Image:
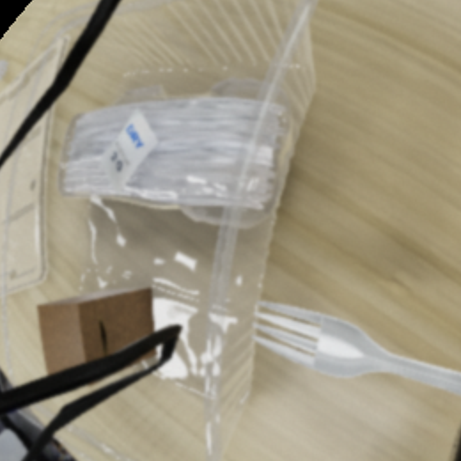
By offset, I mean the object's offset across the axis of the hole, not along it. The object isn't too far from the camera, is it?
No, it isn't.

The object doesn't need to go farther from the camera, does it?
Yes, it does.

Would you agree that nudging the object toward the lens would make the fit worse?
Yes

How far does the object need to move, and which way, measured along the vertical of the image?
14.5 mm toward the bottom

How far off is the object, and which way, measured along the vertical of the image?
14.5 mm toward the top

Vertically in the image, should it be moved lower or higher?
Lower

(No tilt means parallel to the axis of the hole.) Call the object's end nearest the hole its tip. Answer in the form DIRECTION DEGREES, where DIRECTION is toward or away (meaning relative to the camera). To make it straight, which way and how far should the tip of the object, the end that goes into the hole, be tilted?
toward 2

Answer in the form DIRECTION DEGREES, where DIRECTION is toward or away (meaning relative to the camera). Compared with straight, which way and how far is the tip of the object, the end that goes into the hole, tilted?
away 2

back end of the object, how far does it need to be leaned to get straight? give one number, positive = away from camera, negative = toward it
+2°

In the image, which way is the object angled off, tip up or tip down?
Tip up

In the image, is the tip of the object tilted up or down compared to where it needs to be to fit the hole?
up
